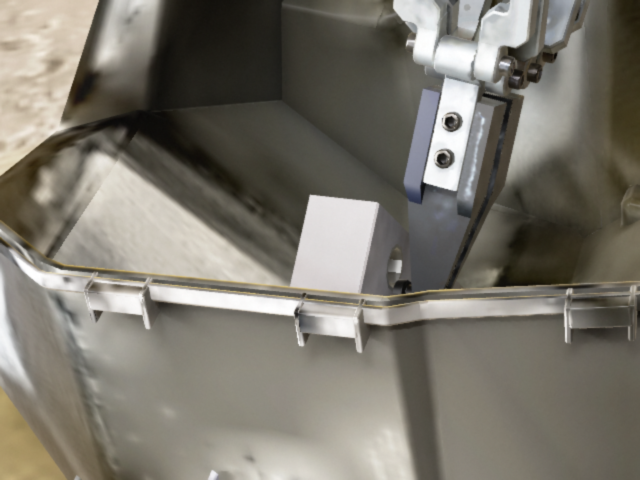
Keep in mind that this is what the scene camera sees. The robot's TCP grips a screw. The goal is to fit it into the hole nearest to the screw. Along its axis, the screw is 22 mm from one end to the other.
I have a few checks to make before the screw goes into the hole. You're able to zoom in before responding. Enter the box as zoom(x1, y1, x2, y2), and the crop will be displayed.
zoom(330, 240, 480, 390)
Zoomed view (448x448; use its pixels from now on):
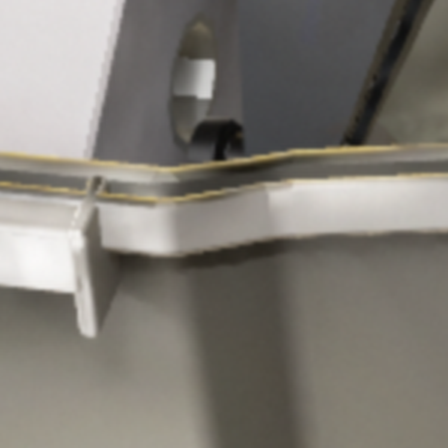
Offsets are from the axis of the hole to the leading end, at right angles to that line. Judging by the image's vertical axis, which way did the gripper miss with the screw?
Down
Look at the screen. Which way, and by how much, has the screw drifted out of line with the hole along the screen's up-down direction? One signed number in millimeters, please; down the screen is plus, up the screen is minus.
+6.5 mm
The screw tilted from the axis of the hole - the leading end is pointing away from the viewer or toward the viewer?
away
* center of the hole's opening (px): (193, 82)
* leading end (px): (202, 153)
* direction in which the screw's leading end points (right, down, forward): [-0.88, -0.12, 0.46]
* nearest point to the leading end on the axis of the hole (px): (205, 83)
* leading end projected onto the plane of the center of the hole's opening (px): (191, 152)
